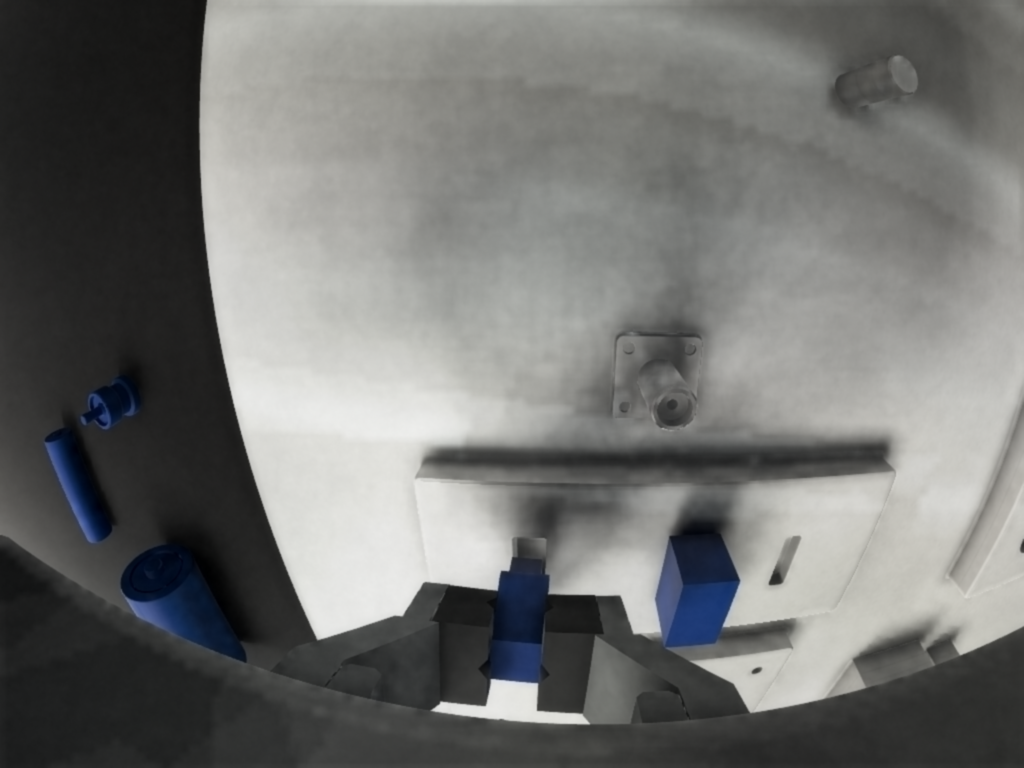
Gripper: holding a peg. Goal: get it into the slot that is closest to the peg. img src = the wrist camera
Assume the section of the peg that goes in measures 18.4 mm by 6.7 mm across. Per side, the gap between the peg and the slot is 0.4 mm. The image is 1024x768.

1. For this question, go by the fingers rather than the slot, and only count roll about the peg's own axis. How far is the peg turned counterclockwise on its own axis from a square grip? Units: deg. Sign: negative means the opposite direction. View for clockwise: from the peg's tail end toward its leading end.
-1

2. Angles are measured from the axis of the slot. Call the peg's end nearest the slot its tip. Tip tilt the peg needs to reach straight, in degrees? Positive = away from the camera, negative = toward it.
-16°

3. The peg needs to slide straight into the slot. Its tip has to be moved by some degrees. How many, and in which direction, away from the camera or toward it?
16 degrees, toward the camera.

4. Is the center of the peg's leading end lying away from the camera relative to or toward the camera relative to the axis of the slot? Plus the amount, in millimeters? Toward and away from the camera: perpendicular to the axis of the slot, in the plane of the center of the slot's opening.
away, 2 mm

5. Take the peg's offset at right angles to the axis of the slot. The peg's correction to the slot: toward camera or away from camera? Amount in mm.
Toward camera, 2 mm.

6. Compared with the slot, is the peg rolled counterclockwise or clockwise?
clockwise

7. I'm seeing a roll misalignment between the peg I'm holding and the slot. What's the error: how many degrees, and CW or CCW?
4° CW

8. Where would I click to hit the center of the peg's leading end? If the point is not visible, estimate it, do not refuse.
(524, 593)

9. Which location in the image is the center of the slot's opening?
(529, 569)

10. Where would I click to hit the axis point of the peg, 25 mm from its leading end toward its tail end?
(515, 661)

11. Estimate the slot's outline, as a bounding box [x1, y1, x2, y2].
[512, 537, 546, 597]

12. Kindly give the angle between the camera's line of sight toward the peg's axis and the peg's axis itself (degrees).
31°

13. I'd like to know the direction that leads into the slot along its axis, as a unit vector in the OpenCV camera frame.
[0.09, -0.36, 0.93]

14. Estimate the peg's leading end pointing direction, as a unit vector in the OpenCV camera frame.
[0.08, -0.09, 0.99]

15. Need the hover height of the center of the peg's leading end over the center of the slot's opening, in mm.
6 mm

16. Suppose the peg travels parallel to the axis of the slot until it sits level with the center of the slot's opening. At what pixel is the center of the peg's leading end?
(525, 576)

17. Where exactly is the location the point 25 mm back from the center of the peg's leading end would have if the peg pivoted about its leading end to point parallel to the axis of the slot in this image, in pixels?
(514, 685)

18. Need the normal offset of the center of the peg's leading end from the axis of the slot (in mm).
3 mm
